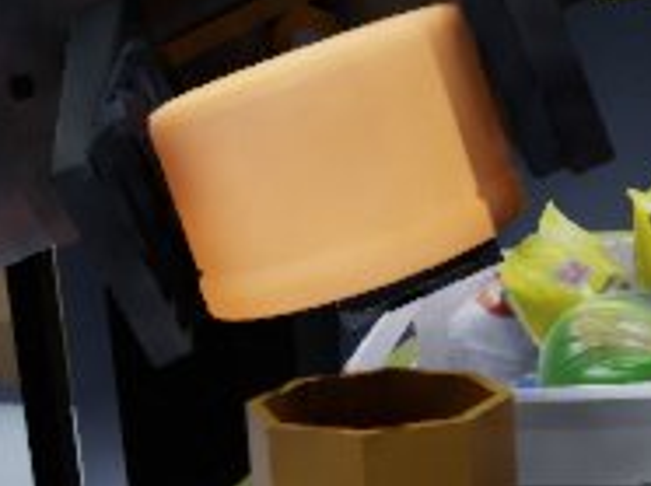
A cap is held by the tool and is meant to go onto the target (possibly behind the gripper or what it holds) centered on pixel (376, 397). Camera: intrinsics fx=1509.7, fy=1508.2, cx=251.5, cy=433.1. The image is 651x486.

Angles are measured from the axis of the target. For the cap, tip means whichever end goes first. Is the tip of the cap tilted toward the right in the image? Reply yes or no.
yes

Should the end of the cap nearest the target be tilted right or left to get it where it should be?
left

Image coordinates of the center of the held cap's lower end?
[366, 254]

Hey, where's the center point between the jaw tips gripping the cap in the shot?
[332, 165]

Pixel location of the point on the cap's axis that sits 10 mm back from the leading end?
[331, 152]

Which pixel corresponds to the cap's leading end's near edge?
[369, 290]

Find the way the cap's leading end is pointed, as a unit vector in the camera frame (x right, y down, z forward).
[0.34, 0.90, 0.27]

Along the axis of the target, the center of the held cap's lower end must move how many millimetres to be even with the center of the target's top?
14 mm

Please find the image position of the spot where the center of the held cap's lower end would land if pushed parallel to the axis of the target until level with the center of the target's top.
[375, 397]
